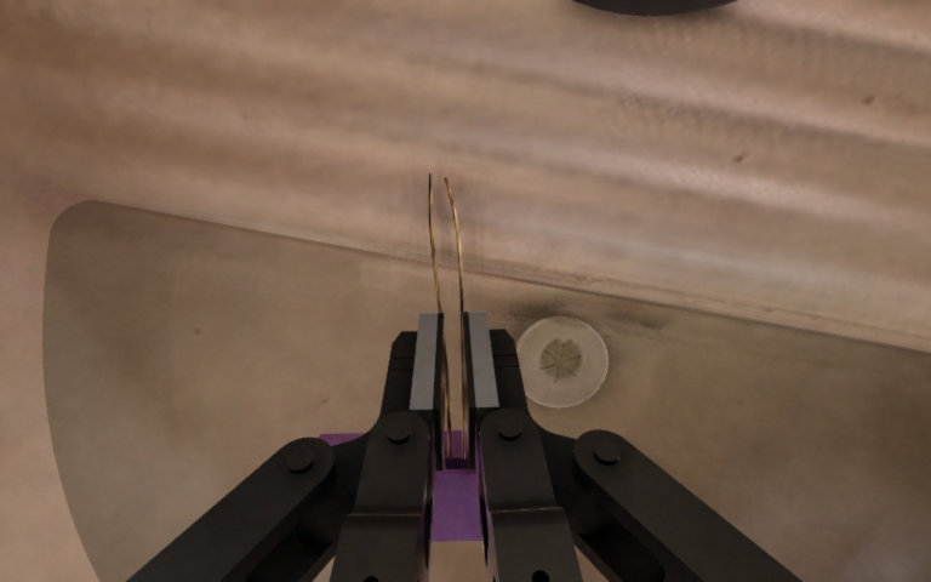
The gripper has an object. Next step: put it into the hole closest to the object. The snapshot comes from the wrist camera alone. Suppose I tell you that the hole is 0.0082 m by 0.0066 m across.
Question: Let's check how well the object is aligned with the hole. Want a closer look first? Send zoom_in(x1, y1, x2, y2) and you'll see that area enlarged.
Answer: zoom_in(400, 360, 540, 500)
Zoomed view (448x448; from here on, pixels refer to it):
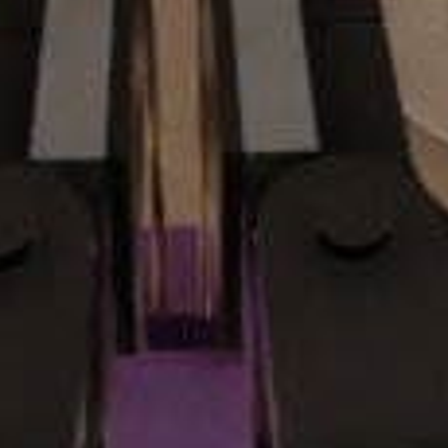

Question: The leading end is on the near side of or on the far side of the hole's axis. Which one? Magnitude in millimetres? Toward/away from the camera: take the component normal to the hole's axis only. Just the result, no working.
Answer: 2.6 mm to the far side

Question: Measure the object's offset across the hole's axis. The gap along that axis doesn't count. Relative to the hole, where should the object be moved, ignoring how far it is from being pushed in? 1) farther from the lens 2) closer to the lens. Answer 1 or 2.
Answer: 2

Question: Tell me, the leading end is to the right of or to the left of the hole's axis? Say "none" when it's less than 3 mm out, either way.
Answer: none

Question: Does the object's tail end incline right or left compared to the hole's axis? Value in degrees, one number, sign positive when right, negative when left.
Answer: -0.9
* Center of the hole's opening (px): x=185, y=332
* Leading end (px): x=182, y=309
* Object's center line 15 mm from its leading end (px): x=174, y=158
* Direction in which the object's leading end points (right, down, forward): [0.05, 0.99, 0.13]
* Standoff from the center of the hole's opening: 0.9 mm
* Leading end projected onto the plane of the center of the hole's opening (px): x=182, y=318
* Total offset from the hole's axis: 2.6 mm
